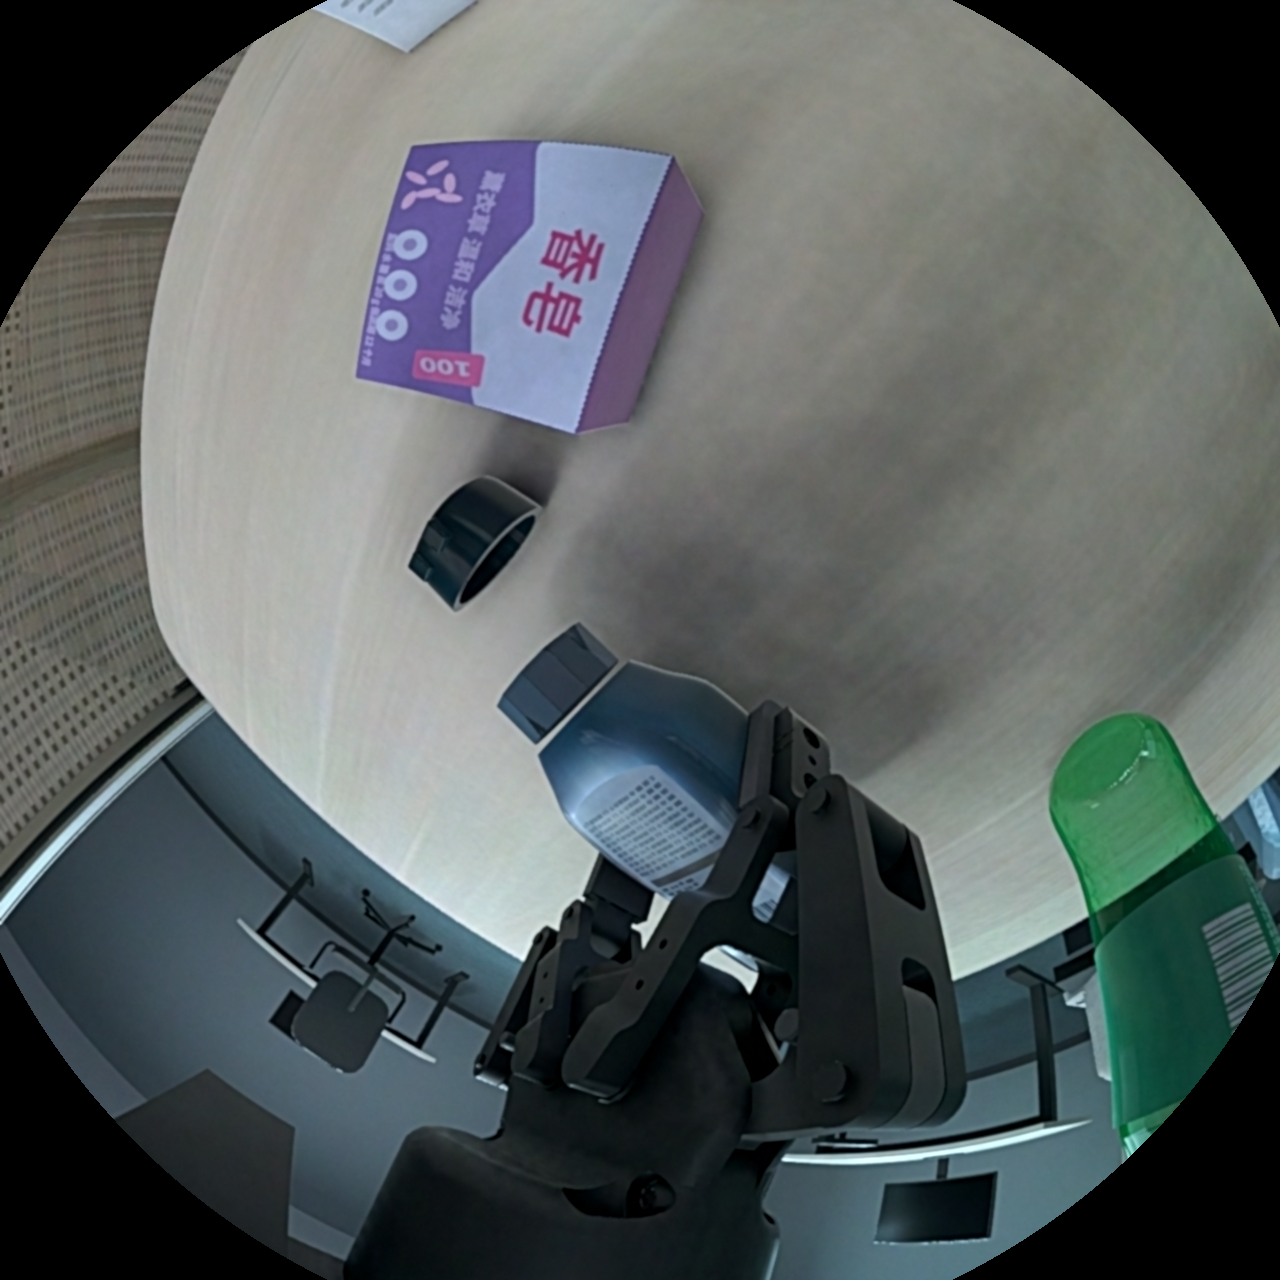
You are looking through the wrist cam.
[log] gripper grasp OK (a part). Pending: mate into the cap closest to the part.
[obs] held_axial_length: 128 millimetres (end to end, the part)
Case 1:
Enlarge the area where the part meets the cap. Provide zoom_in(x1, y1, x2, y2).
zoom_in(240, 370, 840, 970)
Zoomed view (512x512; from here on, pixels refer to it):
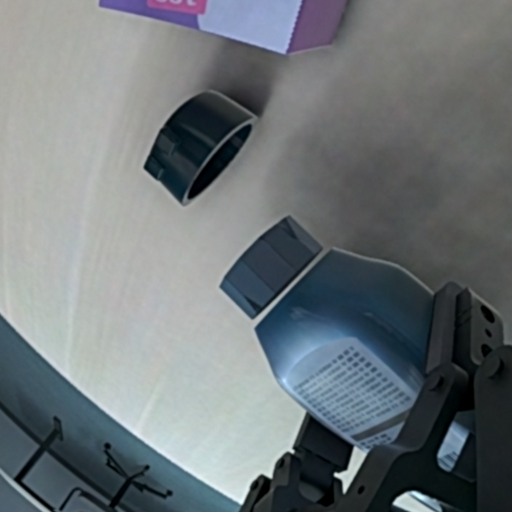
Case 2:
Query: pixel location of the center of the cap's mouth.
(220, 161)
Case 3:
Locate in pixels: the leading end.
(255, 251)
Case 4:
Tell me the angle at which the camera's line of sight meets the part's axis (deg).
81.3
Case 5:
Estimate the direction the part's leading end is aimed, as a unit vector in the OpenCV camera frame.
[-0.72, -0.70, 0.04]
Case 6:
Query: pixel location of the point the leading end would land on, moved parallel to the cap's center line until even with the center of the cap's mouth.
(190, 196)
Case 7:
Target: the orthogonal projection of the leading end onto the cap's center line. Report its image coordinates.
(284, 216)
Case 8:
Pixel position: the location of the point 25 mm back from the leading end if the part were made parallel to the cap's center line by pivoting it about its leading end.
(310, 297)
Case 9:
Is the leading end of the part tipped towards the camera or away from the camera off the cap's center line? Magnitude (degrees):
9.6° away
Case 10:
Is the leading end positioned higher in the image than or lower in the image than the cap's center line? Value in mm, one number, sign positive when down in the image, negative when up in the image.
16.0
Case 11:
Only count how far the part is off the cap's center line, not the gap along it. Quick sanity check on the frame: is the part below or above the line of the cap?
Below
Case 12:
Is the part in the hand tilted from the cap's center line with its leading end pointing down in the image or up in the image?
Up
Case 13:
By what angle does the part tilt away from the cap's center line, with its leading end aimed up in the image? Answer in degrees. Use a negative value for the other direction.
4.9
